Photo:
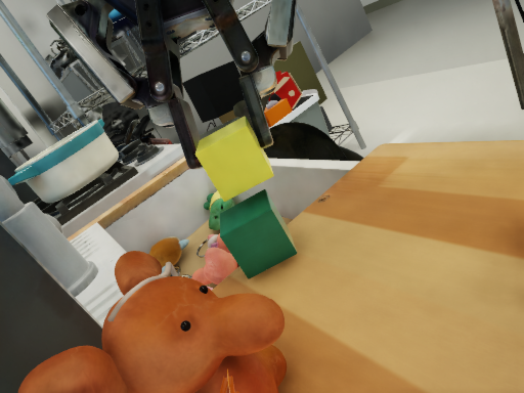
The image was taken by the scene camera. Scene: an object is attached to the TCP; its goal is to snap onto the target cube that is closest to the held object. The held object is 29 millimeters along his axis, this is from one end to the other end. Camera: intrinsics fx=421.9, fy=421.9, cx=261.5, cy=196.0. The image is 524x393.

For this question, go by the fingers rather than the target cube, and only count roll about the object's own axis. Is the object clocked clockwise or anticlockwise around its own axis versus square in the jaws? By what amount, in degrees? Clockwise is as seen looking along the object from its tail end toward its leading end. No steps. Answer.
2° anticlockwise
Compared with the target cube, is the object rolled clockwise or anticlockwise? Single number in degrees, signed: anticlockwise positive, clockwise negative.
-1
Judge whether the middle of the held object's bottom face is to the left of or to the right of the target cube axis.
Right
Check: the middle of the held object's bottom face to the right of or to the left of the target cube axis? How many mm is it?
10.5 mm right
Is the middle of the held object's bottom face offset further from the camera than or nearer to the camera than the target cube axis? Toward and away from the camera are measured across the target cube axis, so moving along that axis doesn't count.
Further
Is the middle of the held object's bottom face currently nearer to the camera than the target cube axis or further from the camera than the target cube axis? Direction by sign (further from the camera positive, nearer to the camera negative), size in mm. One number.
14.0
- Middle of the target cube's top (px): [243, 211]
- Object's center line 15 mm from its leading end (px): [234, 157]
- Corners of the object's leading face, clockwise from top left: [225, 184], [269, 160], [274, 176], [224, 202]
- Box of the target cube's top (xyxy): [219, 188, 271, 237]
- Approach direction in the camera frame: [0.48, 0.80, 0.36]
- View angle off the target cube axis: 69°
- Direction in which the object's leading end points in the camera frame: [0.46, 0.82, 0.34]
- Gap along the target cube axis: 8.3 mm
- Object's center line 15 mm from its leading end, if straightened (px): [234, 157]
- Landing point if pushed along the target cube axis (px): [255, 193]
